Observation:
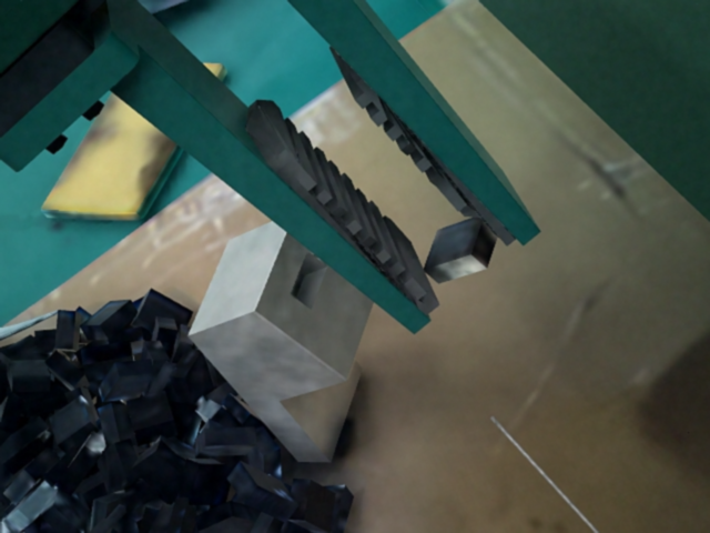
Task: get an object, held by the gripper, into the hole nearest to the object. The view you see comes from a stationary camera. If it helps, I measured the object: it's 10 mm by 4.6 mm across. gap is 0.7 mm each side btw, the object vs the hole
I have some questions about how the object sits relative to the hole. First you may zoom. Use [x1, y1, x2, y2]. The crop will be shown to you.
[230, 160, 530, 460]
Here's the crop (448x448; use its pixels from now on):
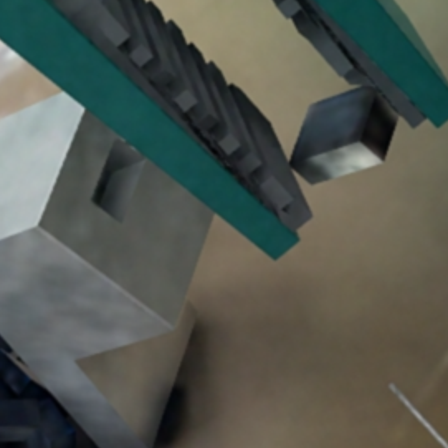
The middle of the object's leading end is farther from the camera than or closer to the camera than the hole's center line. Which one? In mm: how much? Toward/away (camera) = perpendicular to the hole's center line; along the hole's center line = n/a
farther, 2.1 mm
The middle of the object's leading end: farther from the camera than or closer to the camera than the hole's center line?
farther
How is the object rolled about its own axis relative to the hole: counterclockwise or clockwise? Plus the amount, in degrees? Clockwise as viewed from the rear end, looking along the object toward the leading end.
clockwise, 0.8°
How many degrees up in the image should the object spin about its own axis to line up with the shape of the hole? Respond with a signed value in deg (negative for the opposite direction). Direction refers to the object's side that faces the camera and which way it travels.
-0.8
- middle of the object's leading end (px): (310, 144)
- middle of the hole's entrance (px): (118, 179)
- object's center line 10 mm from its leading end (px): (365, 126)
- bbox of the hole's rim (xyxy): [90, 135, 146, 224]
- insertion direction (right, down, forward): [-0.65, 0.25, 0.72]
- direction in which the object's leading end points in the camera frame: [-0.66, 0.23, 0.72]
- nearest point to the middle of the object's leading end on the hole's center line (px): (288, 115)
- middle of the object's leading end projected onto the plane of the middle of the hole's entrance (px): (140, 206)
